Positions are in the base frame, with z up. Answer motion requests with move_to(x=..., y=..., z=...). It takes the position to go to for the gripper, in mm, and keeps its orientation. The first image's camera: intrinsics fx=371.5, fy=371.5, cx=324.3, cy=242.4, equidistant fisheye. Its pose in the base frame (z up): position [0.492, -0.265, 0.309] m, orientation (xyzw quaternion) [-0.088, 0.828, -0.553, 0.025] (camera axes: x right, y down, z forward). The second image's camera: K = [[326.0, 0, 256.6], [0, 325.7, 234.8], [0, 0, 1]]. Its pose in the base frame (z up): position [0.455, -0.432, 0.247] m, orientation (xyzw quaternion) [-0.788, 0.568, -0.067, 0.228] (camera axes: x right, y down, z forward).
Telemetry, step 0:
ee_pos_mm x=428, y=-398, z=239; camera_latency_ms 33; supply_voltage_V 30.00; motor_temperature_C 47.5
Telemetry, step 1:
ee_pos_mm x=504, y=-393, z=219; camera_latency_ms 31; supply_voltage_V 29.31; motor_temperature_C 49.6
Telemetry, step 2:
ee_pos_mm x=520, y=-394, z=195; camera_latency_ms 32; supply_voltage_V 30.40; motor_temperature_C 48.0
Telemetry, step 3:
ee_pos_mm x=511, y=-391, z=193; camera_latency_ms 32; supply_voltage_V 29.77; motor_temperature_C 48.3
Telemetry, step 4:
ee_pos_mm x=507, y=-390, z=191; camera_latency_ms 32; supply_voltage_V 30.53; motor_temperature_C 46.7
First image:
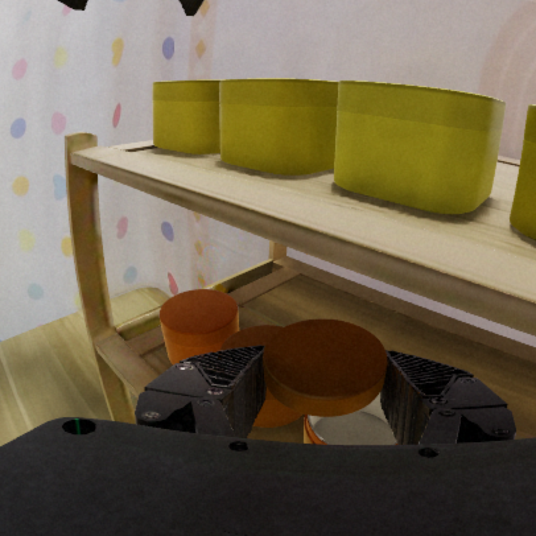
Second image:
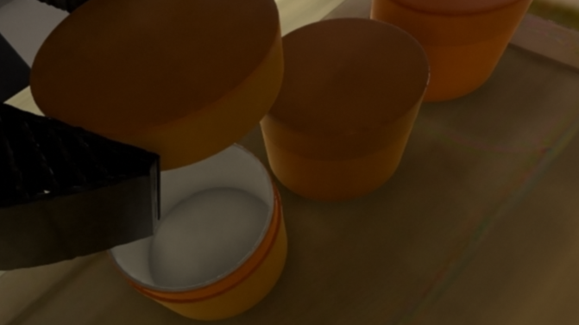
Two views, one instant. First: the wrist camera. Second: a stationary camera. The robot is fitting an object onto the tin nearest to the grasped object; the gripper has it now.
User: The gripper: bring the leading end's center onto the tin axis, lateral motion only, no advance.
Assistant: move_to(x=489, y=-393, z=191)
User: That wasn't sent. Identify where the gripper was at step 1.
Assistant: x=504, y=-393, z=219
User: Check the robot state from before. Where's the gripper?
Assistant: x=507, y=-390, z=191
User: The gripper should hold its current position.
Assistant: move_to(x=507, y=-390, z=191)
